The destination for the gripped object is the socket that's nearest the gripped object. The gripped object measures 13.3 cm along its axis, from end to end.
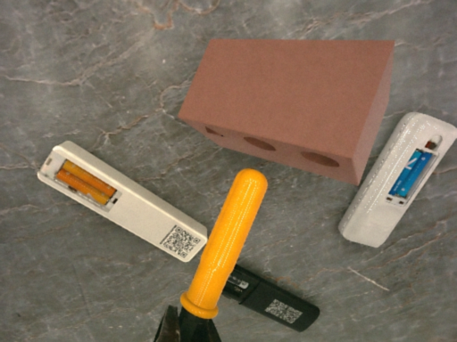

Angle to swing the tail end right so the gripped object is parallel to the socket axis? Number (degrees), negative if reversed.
2

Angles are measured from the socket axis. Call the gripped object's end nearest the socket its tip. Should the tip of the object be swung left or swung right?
It should be swung left.

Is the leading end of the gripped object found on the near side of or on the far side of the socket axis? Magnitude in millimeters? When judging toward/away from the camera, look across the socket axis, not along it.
Can't tell exactly from this view: somewhere between 8.0 mm to the near side and 2.0 mm to the far side. A closer look or another angle would help.

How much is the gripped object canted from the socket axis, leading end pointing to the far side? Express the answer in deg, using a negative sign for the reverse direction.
1
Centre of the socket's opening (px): (259, 144)
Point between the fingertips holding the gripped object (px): (179, 337)
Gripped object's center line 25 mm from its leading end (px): (237, 216)
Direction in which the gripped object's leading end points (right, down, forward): [0.40, -0.91, 0.10]
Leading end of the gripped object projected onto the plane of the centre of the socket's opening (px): (266, 145)
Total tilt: 2 degrees
